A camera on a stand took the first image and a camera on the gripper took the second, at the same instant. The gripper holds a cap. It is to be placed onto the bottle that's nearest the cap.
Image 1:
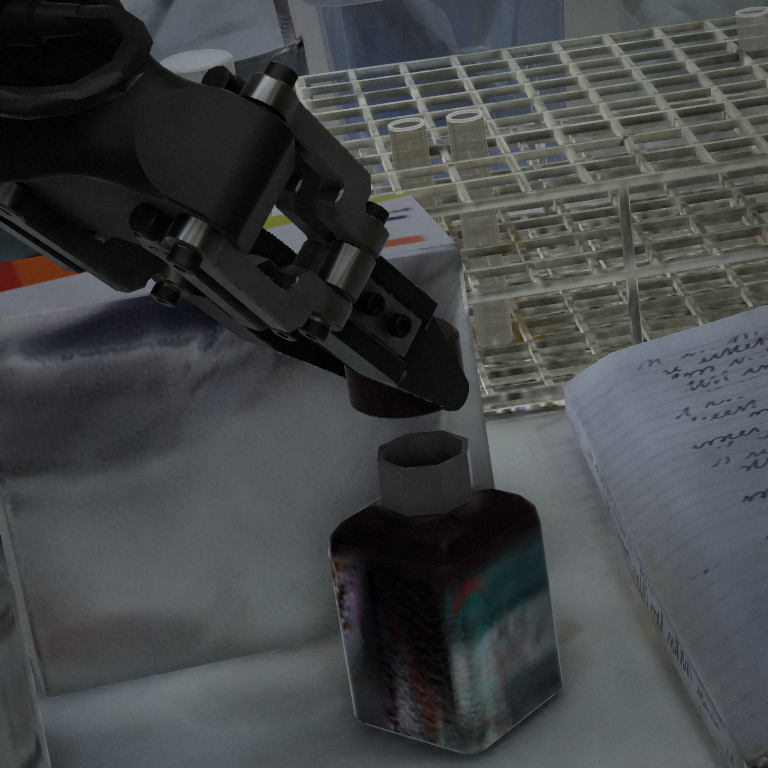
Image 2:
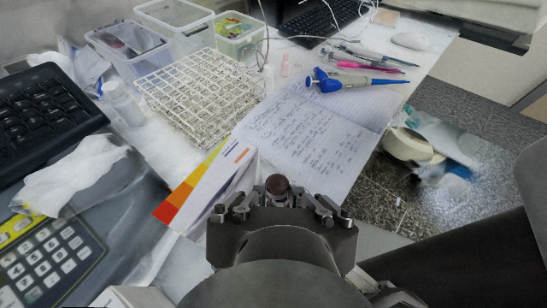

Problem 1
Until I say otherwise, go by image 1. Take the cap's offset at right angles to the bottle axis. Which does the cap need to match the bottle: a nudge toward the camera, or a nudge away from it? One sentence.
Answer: It needs a nudge toward the camera.
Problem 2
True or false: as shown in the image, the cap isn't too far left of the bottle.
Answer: False
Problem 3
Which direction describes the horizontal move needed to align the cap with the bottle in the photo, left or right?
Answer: Right
